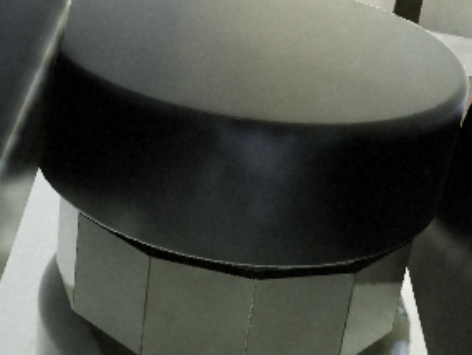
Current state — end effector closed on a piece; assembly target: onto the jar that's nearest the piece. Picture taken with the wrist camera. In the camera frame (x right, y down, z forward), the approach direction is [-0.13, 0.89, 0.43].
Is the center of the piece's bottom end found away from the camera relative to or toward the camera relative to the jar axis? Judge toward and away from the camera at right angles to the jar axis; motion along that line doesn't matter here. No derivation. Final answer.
away
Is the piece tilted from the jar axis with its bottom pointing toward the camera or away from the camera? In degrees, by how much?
away, 1 deg
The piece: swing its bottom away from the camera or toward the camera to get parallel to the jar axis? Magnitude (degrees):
toward, 1 deg
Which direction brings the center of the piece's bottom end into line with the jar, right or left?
right
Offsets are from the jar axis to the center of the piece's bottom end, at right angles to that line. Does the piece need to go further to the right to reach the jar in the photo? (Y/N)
Y
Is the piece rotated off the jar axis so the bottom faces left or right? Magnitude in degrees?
right, 1 deg
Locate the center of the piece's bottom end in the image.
(238, 160)
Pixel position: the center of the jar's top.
(242, 182)
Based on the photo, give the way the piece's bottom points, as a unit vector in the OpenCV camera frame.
[-0.12, 0.89, 0.44]
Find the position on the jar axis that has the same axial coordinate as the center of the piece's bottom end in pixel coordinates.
(244, 170)
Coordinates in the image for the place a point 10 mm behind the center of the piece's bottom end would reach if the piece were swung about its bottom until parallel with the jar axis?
(250, 75)
